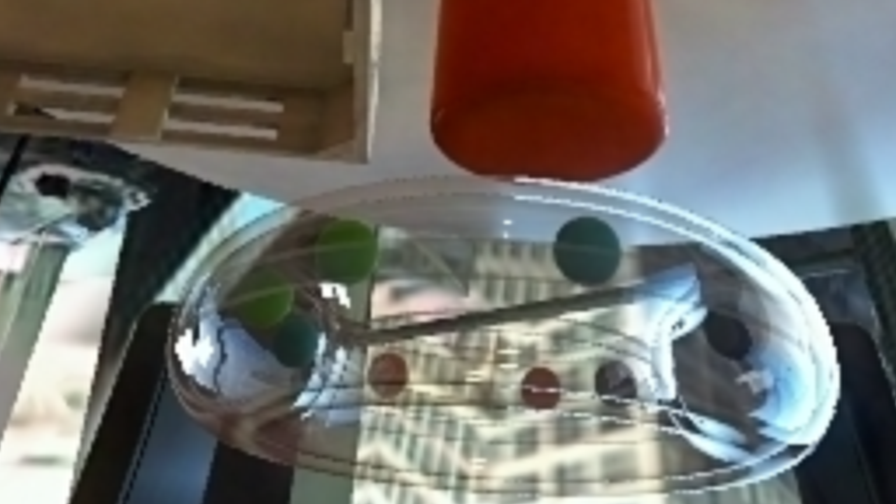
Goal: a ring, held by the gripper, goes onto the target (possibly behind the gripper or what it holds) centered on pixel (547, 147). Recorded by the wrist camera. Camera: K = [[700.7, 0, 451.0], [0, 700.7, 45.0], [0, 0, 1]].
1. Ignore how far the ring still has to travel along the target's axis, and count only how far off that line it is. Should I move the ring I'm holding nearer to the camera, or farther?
I should move it farther.
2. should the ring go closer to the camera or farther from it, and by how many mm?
farther from the camera, 4.5 mm
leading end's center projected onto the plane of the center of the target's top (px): (496, 135)
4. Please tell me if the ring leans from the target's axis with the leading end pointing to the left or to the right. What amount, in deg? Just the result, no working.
0 deg
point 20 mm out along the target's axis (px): (550, 267)
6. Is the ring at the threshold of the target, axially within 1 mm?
no
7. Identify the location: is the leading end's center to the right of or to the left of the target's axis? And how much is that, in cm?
left, 0.84 cm
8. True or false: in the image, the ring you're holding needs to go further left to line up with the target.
False
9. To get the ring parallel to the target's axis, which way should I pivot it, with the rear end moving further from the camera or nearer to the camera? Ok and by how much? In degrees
further, 5 deg
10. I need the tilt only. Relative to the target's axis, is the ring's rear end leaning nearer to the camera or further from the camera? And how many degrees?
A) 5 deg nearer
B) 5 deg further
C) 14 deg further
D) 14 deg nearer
A
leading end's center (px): (493, 289)
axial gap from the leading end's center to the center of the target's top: 2.46 cm
